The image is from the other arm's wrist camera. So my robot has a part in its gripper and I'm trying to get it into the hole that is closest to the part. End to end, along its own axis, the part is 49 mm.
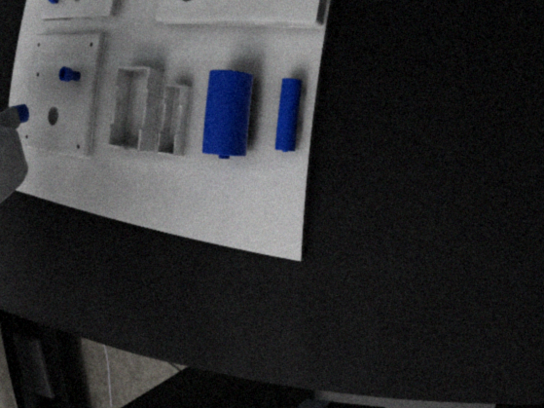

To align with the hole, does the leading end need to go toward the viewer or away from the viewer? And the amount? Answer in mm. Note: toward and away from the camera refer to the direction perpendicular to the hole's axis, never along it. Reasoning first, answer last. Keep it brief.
Leading end at (24, 112), hole at (52, 115)
Gap along the axis ≈ 35.8 mm
Pushed straight in, it lands at (52, 115)
Its miss has a component of 0.2 px away from the viewer
Scale that way ≈ 0.57 px/mm
Offset = 0.2 / 0.57 = 0.4 mm
Answer: 0.4 mm toward
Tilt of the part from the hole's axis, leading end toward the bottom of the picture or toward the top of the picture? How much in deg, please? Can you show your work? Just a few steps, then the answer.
Leading end at (24, 112)
10 mm back along its center line: (16, 114)
If it were straight, that would be at (16, 112)
The difference has a component of 2.8 px toward the bottom of the picture
At about 1.17 px/mm, that's 2.8 / 1.17 = 2.4 mm
Its back end leans asin(2.4 / 10) = 14° that way, so its leading end points toward the top of the picture
Answer: 14° up
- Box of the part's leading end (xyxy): [20, 103, 29, 122]
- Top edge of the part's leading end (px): (24, 103)
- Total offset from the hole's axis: 0.3 mm
